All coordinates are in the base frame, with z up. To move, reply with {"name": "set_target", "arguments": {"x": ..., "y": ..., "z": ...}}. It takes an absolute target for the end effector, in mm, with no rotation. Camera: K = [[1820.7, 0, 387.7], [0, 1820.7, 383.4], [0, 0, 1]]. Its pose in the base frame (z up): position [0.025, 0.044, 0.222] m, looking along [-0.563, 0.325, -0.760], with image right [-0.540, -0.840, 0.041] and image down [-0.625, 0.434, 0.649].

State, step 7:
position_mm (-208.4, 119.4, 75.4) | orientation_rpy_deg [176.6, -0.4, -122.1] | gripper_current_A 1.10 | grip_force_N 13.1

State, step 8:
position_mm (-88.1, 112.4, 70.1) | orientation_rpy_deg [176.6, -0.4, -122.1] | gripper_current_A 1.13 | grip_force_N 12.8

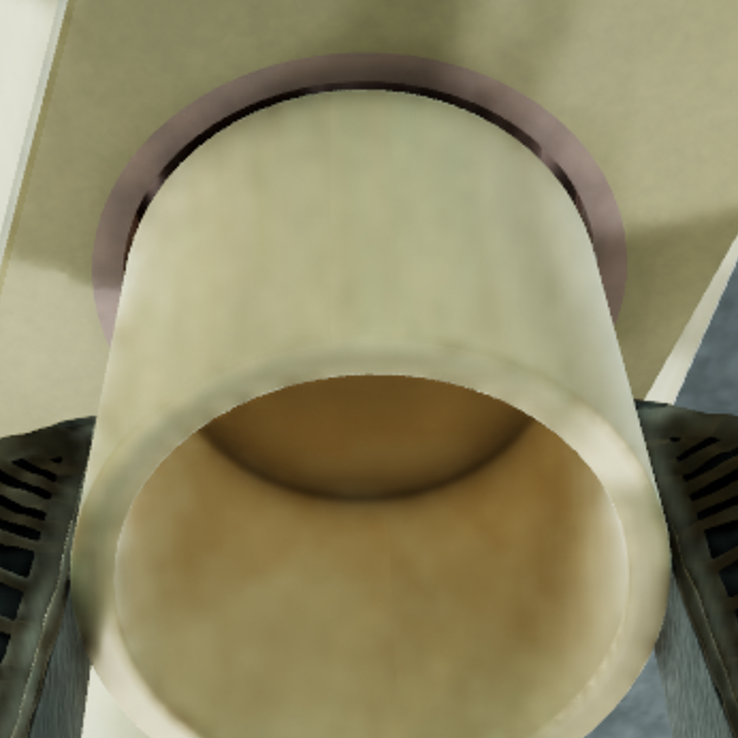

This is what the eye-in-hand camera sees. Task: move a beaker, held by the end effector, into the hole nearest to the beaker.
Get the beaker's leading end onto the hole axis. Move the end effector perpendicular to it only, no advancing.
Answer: {"name": "set_target", "arguments": {"x": -88.7, "y": 112.7, "z": 70.1}}
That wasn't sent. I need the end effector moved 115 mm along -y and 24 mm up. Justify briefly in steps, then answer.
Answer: Now at (-88.1, 112.4, 70.1)
Move by (0.0, -115.0, 24.0)
x: -88.1 + 0.0 = -88.1
y: 112.4 - 115.0 = -2.6
z: 70.1 + 24.0 = 94.1
=> {"name": "set_target", "arguments": {"x": -88.1, "y": -2.6, "z": 94.1}}
